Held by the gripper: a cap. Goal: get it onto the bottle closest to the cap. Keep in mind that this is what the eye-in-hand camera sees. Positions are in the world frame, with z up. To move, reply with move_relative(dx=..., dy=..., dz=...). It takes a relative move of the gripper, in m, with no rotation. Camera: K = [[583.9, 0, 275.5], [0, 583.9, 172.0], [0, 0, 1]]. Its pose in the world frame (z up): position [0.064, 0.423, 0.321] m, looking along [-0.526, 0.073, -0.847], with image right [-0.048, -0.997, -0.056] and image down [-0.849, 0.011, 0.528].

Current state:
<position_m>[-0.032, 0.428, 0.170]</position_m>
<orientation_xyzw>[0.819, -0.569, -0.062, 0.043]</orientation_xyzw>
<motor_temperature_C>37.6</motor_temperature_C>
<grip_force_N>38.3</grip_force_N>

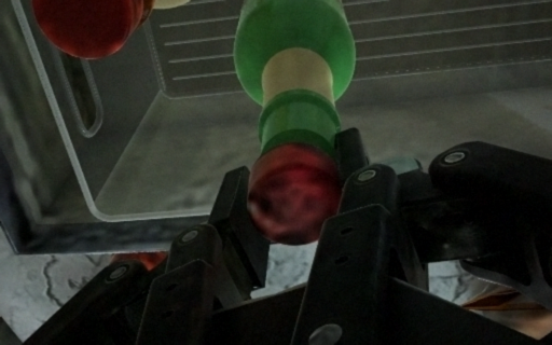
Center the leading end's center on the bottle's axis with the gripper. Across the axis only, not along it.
move_relative(dx=0.002, dy=-0.001, dz=0.000)
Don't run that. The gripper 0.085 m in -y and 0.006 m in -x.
move_relative(dx=-0.006, dy=-0.085, dz=0.000)
